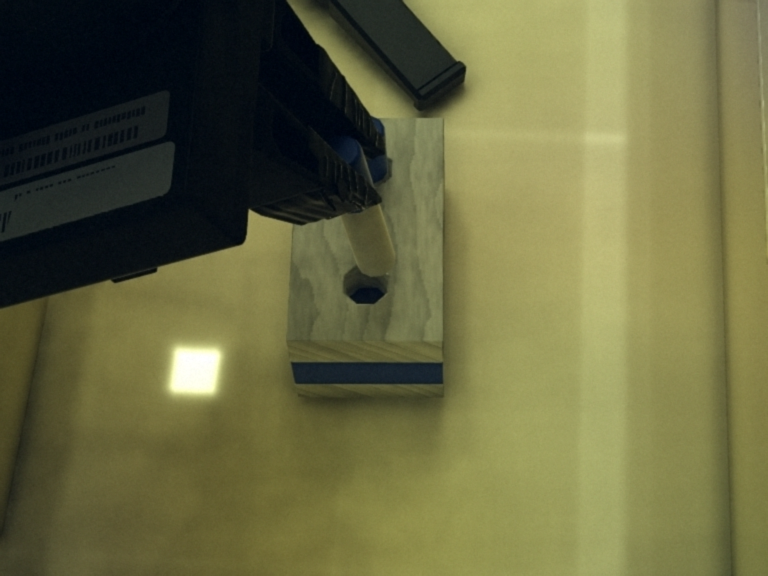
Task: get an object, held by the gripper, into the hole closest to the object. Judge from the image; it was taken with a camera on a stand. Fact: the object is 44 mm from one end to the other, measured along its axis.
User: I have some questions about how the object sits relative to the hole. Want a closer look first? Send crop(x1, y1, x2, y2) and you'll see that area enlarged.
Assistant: crop(320, 200, 450, 330)
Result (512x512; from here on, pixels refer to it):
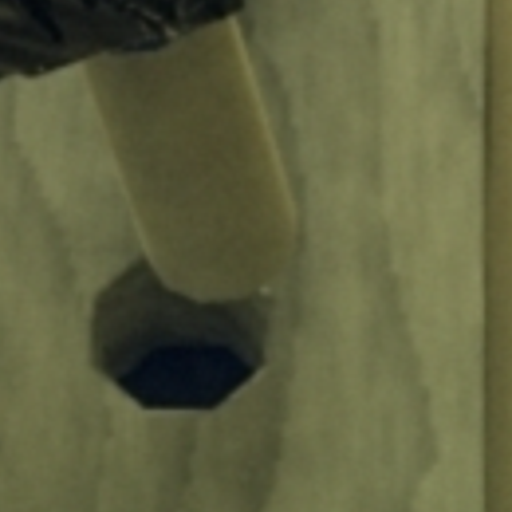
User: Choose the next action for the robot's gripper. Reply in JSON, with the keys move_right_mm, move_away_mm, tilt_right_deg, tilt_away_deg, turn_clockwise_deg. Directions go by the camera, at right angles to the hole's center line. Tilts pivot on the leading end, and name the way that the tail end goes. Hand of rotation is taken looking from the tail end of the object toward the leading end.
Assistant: {"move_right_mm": -2.9, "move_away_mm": 0.1, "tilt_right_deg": 7, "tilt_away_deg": -2, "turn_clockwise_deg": 0}
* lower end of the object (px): x=222, y=238
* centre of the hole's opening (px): x=181, y=330
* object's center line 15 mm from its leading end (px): x=176, y=101
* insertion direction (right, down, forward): [0.04, 0.48, 0.88]
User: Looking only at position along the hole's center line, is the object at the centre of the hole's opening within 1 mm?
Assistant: no
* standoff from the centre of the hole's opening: 10.6 mm
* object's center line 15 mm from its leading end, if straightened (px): x=211, y=106
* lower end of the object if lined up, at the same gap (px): x=172, y=241
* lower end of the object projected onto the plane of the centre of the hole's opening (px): x=230, y=327
